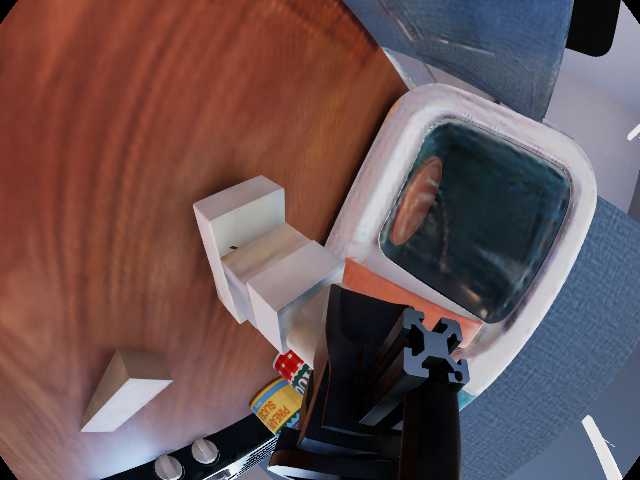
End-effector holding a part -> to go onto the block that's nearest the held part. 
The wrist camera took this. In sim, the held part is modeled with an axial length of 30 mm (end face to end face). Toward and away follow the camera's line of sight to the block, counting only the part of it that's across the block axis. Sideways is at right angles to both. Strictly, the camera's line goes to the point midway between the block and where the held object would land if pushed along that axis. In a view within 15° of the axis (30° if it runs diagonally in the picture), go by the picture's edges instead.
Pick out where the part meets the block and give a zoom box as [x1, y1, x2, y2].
[240, 220, 400, 380]
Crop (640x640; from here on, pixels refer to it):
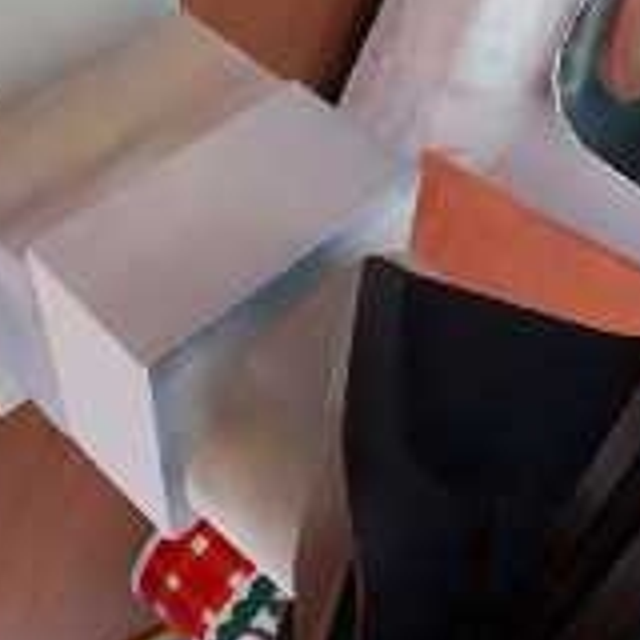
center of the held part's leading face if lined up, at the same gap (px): [300, 379]
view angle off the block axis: 68.7°
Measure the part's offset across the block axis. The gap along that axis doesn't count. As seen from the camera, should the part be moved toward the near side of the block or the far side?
near
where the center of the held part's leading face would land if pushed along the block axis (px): [299, 377]
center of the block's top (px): [291, 371]
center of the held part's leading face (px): [308, 385]
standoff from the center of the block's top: 0.0011 m
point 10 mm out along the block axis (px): [375, 443]
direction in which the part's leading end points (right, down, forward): [-0.72, -0.49, 0.49]
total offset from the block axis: 0.0025 m
